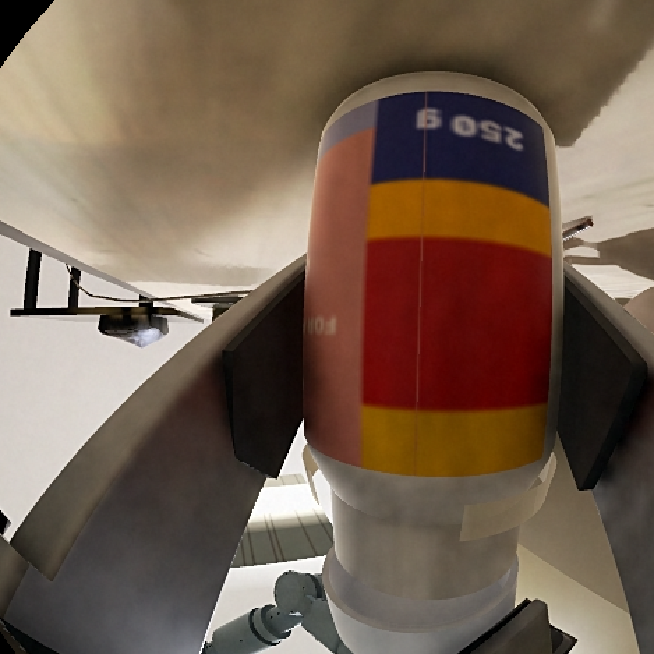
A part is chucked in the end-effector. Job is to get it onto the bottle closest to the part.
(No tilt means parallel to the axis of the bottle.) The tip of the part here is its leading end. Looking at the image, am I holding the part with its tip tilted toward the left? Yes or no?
Yes
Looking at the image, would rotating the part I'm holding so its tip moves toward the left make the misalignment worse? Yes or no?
Yes
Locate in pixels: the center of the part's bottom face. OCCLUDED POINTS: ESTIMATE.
(419, 560)
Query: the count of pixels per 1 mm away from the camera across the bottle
2.0
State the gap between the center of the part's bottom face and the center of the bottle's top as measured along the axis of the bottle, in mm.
7.0 mm
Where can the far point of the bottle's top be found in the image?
(426, 502)
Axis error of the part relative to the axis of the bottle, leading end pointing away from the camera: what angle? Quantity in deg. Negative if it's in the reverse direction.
-3
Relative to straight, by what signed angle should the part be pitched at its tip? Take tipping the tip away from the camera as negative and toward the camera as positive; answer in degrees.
-3°
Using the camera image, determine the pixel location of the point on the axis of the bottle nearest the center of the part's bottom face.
(425, 562)
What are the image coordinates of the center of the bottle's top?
(425, 541)
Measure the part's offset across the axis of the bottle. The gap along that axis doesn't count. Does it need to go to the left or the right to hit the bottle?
right
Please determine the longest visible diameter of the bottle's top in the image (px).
182 px
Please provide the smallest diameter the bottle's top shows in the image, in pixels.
97 px
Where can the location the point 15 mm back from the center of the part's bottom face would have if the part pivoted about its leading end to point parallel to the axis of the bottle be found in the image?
(417, 599)
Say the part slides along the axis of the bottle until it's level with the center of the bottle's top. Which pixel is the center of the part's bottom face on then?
(419, 539)
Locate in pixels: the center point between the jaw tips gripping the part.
(422, 580)
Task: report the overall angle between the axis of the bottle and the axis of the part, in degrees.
6°
